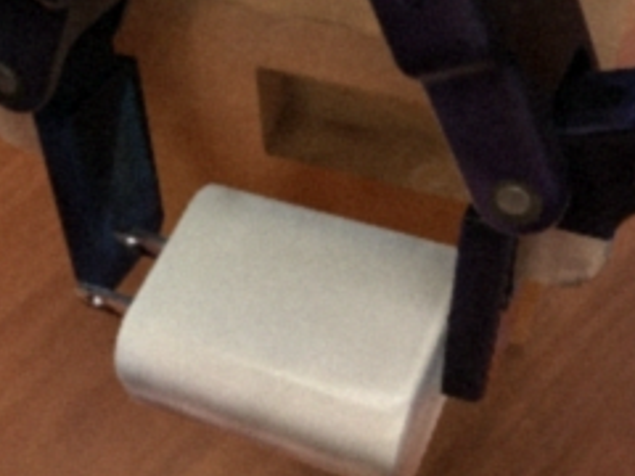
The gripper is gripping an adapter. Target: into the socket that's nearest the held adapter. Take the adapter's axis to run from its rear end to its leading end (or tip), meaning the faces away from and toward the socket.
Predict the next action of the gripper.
Swing the adapter's rear end 5° right, pivoting on its leading end. Roll it 6° clockwise, as seen from its rear end. Move the adapter 2 mm farther from the camera. Then guide it straight in.
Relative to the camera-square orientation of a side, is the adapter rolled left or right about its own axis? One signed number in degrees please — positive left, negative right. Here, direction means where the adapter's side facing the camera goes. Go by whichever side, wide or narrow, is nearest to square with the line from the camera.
+20
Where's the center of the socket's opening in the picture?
(386, 141)
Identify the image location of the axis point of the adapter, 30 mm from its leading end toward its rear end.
(276, 386)
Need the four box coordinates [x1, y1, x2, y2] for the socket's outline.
[254, 65, 532, 212]
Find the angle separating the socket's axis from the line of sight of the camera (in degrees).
52°
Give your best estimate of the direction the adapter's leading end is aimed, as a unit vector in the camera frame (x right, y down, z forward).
[0.41, -0.82, 0.40]
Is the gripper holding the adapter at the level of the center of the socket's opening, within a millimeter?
no
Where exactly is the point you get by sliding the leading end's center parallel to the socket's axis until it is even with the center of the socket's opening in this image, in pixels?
(386, 133)
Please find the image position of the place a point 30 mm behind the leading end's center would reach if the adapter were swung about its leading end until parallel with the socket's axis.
(292, 390)
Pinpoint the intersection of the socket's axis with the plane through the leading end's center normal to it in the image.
(348, 244)
